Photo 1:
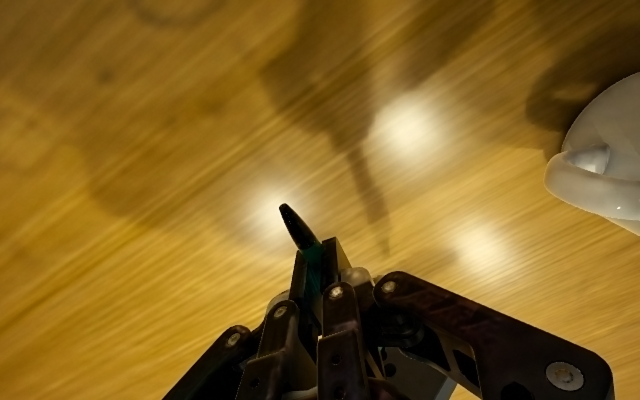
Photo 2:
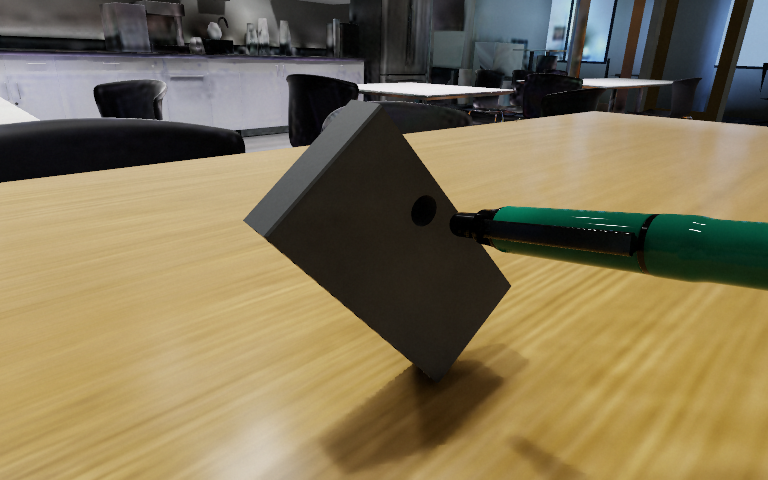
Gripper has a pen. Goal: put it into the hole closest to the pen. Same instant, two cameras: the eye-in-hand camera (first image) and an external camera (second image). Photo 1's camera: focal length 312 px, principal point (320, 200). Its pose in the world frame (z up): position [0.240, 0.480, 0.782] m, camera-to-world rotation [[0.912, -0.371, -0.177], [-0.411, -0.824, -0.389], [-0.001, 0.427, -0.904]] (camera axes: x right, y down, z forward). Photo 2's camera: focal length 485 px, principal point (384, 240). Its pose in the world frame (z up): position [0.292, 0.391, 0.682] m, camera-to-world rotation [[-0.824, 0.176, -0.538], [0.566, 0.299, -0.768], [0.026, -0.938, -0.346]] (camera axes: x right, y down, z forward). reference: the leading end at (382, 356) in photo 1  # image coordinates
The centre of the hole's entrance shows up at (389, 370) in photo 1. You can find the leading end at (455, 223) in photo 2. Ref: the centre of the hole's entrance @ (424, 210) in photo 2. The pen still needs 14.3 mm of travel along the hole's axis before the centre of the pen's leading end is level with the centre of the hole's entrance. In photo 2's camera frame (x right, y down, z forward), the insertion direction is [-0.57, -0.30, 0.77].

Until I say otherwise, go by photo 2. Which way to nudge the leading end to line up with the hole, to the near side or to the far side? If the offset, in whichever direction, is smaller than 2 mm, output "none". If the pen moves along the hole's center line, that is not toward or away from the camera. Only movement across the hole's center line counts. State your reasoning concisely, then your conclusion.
Photo 2: leading end at (455, 223), hole at (424, 210)
Photo 1: leading end at (382, 356), hole at (389, 370)
Let g be the gap along the axis, d the offset away from photo 2's camera, and s the offset downward in photo 2
s ≈ 0.1 mm
In photo 2 it looks 9.3 mm out along the axis: 0.68 g + 0.74 d = 9.3
In photo 1 it looks 0.4 mm across the axis (right is positive): -0.77 d + 0.64 s = 0.4
Solving: g = 14.2 mm, d = -0.4 mm
Final answer: none
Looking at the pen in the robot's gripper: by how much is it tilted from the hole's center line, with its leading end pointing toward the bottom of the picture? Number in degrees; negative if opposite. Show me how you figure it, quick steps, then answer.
Leading end at (455, 223)
50 mm back along its center line: (634, 242)
If it were straight, that would be at (628, 293)
The difference has a component of 49.0 px toward the top of the picture
At about 5.23 px/mm, that's 49.0 / 5.23 = 9.4 mm
Its tail end leans asin(9.4 / 50) = 11° that way, so its leading end points toward the bottom of the picture
Final answer: 11
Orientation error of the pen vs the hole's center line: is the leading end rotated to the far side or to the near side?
Far side
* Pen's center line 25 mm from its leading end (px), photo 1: (371, 339)
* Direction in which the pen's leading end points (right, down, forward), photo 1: [0.40, 0.72, 0.57]
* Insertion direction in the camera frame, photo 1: [0.41, 0.82, 0.39]
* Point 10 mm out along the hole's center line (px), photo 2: (446, 219)
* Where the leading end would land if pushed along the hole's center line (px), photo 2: (423, 210)
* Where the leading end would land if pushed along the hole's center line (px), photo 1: (390, 370)
